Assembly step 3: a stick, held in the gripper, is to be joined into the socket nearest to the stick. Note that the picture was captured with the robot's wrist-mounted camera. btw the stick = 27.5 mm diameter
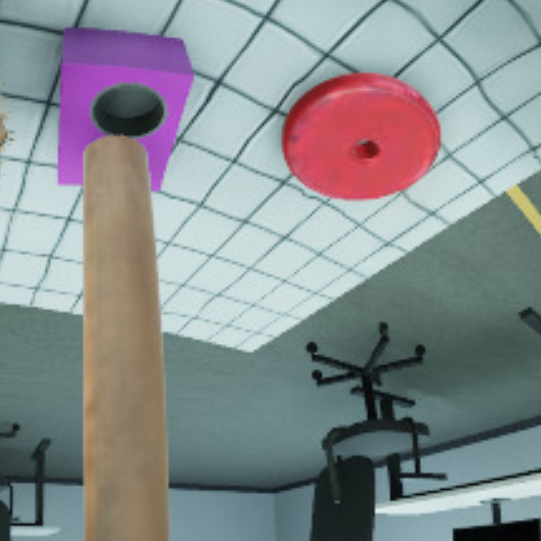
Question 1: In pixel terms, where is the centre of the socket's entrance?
(128, 112)
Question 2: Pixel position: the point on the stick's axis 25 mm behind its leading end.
(117, 196)
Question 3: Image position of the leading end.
(115, 155)
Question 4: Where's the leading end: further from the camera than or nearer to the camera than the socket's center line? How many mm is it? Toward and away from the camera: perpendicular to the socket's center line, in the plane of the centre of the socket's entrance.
7.3 mm further
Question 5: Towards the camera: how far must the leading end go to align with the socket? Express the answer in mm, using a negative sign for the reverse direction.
7.3
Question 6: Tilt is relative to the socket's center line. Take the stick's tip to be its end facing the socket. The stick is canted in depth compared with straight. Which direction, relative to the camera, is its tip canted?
Toward the camera
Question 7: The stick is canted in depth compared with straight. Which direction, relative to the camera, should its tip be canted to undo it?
Away from the camera
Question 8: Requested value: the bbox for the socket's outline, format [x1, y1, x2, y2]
[93, 85, 163, 137]
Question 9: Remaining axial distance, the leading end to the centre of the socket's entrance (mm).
23.6 mm
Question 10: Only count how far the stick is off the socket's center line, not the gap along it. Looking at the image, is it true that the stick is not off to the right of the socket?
Yes
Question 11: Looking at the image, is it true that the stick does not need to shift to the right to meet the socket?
No
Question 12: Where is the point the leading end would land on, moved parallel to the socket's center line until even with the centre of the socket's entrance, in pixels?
(113, 124)
